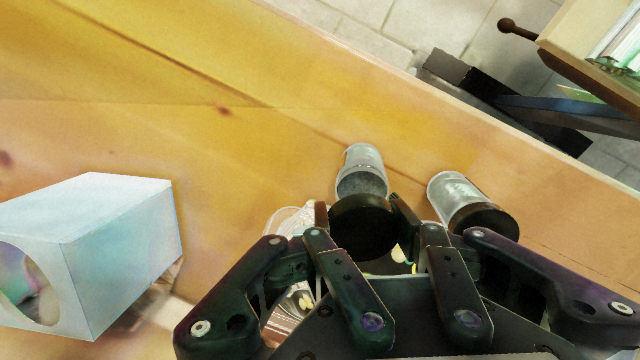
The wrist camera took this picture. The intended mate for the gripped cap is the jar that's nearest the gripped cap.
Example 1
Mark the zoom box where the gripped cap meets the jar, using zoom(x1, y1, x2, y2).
zoom(290, 120, 450, 280)
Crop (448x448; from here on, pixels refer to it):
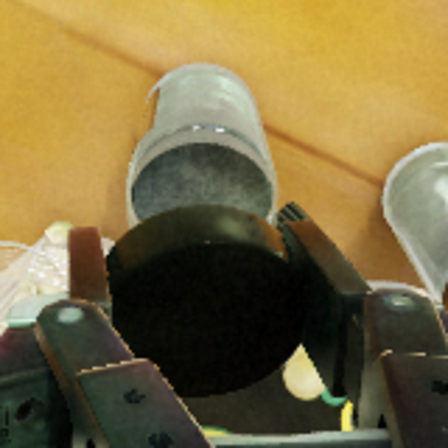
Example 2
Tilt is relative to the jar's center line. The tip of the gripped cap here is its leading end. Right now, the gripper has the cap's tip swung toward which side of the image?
Left
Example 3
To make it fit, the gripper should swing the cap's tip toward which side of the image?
Right
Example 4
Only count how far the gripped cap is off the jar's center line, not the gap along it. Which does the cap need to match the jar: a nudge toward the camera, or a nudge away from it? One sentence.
It needs a nudge toward the camera.
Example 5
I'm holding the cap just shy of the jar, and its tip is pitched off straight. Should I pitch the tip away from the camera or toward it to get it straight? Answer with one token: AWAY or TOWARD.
AWAY
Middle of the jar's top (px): [201, 201]
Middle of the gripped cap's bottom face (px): [195, 285]
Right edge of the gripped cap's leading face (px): [295, 277]
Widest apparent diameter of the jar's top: 136 px
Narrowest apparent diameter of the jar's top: 122 px
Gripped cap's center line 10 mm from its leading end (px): [203, 316]
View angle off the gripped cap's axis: 42 degrees
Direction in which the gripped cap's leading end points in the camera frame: [-0.03, -0.52, 0.85]
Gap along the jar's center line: 41 mm
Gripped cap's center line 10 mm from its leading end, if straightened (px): [195, 309]
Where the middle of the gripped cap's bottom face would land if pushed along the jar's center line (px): [195, 212]
